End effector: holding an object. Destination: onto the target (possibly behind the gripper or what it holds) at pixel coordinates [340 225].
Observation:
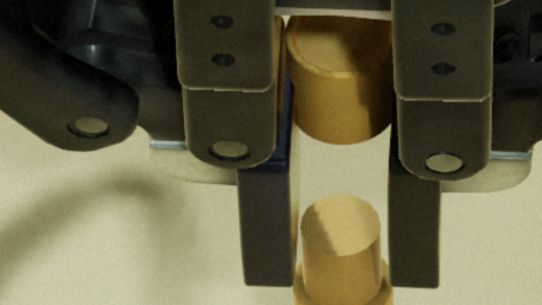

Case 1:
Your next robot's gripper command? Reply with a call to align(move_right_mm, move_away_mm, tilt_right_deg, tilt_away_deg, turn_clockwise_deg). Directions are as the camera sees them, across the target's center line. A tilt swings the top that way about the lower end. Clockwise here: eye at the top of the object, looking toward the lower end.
align(-1.2, 1.8, -1, 4, 0)

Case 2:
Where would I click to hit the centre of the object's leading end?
x=343, y=102

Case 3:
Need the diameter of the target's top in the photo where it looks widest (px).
79 px

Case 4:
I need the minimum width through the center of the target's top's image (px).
60 px

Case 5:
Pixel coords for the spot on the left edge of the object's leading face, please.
x=287, y=104

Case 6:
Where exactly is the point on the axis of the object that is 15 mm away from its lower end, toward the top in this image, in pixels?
x=342, y=33

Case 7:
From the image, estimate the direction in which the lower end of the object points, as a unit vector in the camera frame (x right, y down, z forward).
[0.07, 0.60, 0.80]

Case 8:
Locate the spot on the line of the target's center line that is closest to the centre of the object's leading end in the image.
x=334, y=93

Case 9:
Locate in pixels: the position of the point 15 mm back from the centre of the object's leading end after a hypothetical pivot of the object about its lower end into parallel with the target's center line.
x=339, y=28

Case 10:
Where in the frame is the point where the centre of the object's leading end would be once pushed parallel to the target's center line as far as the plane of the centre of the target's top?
x=348, y=234
